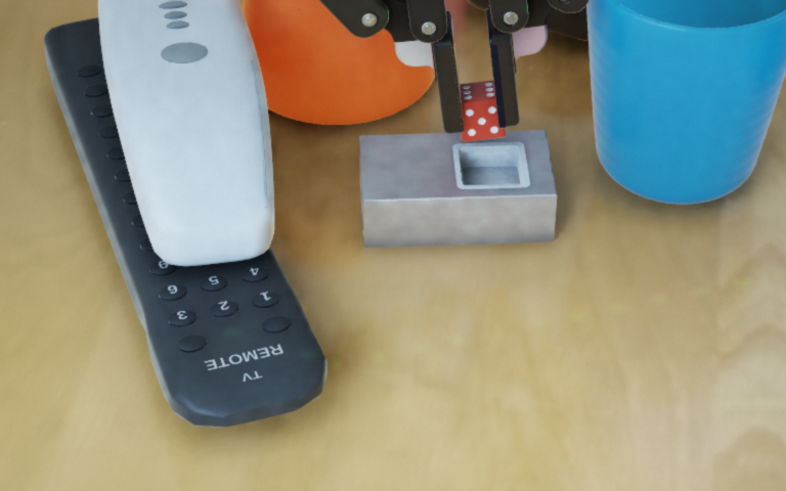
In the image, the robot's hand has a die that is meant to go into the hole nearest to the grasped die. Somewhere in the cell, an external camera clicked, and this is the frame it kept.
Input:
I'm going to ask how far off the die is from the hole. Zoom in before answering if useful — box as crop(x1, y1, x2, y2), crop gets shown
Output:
crop(380, 20, 560, 200)
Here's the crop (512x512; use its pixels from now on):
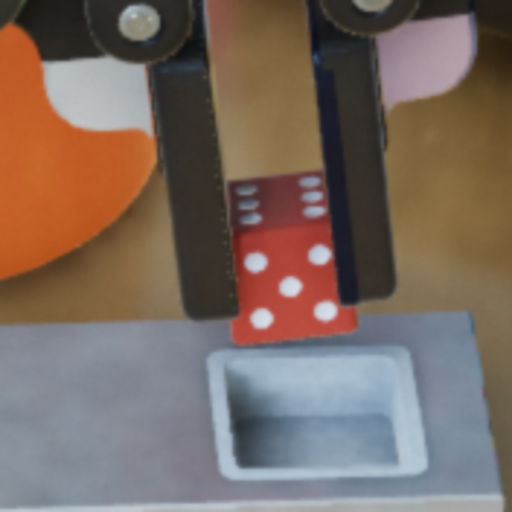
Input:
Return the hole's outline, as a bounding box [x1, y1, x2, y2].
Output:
[222, 354, 412, 470]
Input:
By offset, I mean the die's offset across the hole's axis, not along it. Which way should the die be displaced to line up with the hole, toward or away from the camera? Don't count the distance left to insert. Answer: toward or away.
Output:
toward
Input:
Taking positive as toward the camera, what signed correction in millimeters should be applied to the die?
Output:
+6.4 mm
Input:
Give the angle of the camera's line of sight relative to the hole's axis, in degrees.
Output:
51
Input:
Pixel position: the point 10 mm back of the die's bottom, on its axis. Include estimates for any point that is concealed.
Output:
(284, 240)
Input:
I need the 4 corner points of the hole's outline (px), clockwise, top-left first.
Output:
(222, 359), (395, 354), (412, 464), (235, 470)
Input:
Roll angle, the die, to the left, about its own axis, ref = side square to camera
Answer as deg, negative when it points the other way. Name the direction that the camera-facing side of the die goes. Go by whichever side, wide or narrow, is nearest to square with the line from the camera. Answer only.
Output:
-1
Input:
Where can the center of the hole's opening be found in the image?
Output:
(316, 411)
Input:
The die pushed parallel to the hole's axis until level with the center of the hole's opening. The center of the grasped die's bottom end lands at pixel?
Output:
(289, 377)
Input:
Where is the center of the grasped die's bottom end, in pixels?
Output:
(292, 312)
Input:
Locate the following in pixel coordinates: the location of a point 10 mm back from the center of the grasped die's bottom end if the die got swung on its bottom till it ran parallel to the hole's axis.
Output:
(294, 246)
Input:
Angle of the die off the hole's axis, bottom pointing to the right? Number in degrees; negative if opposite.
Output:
+7
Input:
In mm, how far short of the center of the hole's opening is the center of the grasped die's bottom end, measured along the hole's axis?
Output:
10.1 mm
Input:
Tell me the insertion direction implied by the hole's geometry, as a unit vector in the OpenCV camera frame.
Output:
[0.00, 0.75, 0.66]
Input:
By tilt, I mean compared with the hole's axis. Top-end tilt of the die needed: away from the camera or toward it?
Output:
The top end needs tilting 9° toward the camera.
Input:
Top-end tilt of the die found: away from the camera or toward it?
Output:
The top end is tilted 9° away from the camera.
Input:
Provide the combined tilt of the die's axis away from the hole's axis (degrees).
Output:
12
